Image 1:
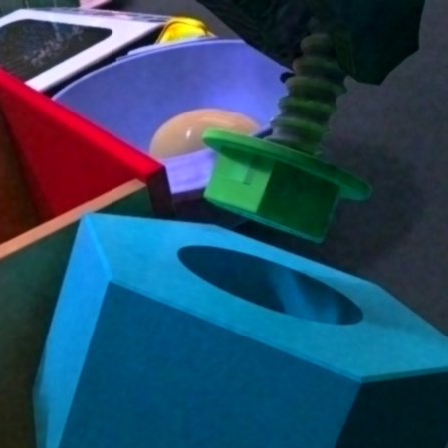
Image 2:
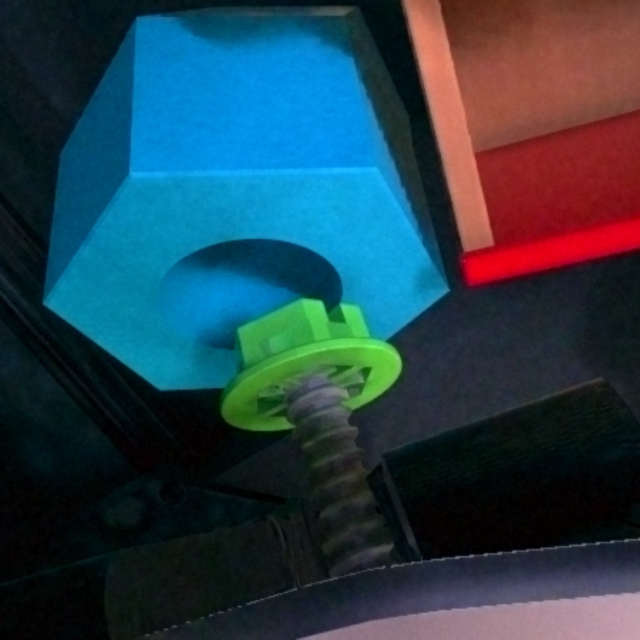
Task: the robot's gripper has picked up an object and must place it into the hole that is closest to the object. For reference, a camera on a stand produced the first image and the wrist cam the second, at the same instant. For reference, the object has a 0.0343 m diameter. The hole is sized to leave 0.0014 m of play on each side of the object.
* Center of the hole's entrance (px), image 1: (269, 281)
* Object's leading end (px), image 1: (263, 221)
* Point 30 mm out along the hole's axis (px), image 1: (325, 130)
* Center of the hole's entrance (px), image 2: (249, 299)
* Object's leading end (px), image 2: (294, 332)
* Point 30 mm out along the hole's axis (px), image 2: (259, 435)
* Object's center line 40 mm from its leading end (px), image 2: (355, 539)
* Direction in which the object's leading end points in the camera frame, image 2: [-0.24, -0.84, 0.48]
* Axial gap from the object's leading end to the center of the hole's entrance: 9.7 mm
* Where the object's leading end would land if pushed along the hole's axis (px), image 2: (290, 292)
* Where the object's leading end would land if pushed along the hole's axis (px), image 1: (246, 265)
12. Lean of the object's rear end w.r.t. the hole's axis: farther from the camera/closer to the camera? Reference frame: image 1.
Farther
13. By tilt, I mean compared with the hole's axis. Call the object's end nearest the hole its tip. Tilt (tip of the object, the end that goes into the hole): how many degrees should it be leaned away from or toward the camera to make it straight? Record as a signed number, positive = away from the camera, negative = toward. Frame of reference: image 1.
12°
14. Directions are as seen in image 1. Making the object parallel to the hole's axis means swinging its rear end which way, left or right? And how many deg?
Left, 1°
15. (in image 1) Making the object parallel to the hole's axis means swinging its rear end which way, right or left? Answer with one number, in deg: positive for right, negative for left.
-1
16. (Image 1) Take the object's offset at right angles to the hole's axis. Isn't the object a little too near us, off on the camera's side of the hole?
No
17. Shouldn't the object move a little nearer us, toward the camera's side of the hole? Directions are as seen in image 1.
Yes
